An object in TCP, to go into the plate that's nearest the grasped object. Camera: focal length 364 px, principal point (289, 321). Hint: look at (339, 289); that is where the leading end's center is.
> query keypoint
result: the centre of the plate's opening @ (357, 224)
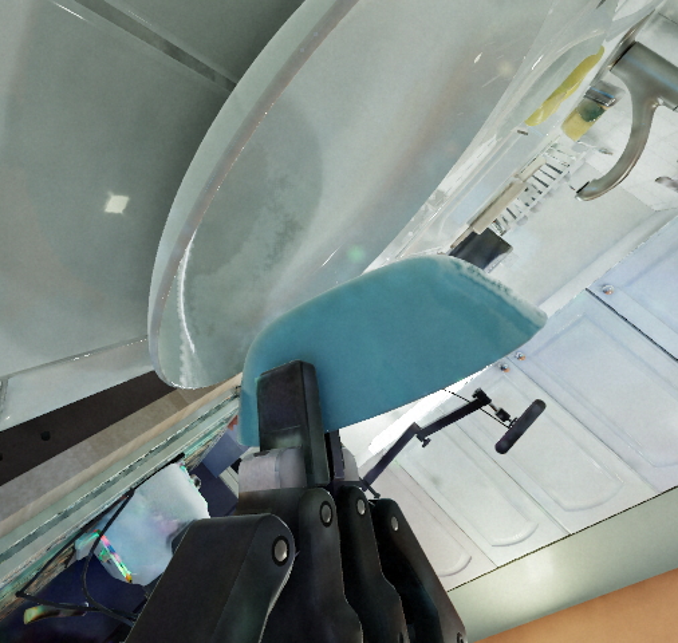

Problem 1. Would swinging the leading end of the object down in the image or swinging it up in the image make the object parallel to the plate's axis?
Down

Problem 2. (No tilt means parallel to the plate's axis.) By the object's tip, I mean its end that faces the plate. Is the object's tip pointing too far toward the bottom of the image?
No

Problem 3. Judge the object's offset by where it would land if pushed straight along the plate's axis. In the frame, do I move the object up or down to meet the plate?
up

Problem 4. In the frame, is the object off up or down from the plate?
down

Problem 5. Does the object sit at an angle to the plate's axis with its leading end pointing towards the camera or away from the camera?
Towards

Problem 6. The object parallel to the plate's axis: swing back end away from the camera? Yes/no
No

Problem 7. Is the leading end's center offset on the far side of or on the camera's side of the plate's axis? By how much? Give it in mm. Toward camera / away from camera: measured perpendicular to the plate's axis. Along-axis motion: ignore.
Unclear from this view: probably between 1 mm to the far side and 11 mm to the far side. I'd look again from closer, or from another side.

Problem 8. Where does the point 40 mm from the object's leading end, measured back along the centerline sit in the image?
(373, 364)

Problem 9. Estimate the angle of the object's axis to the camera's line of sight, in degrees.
85°

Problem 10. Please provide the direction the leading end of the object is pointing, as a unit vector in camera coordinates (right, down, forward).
[-0.40, -0.91, 0.07]

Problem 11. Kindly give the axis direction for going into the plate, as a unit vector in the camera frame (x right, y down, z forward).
[-0.69, -0.69, 0.21]

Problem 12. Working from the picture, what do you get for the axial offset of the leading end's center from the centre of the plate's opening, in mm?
14 mm

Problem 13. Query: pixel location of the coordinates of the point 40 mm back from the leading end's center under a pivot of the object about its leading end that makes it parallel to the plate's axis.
(401, 347)

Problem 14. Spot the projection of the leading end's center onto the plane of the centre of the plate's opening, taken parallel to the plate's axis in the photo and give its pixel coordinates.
(320, 271)
